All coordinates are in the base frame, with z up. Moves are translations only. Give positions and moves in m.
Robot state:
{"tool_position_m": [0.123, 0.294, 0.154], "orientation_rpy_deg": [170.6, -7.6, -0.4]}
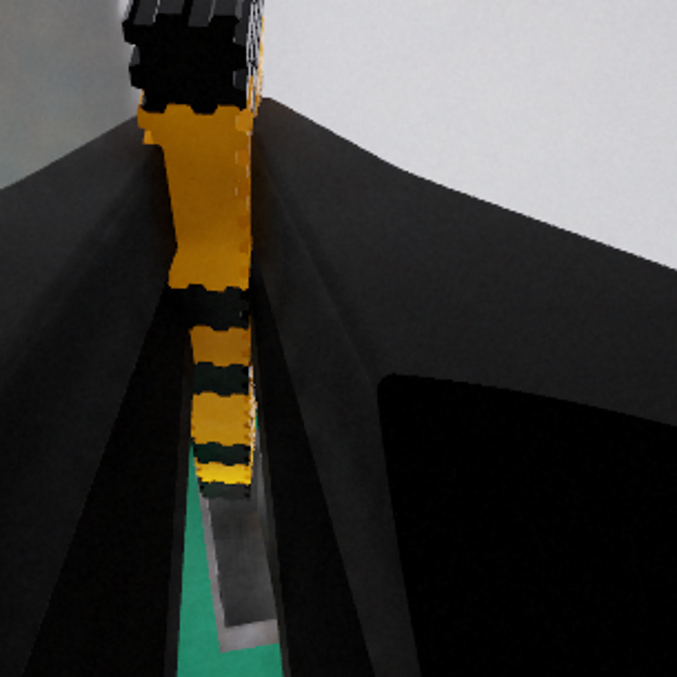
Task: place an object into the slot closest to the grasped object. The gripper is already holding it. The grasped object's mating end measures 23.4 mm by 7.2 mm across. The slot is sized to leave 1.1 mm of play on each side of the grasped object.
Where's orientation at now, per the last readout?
[170.6, -7.6, -0.4]
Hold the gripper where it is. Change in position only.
[0.000, 0.000, 0.000]
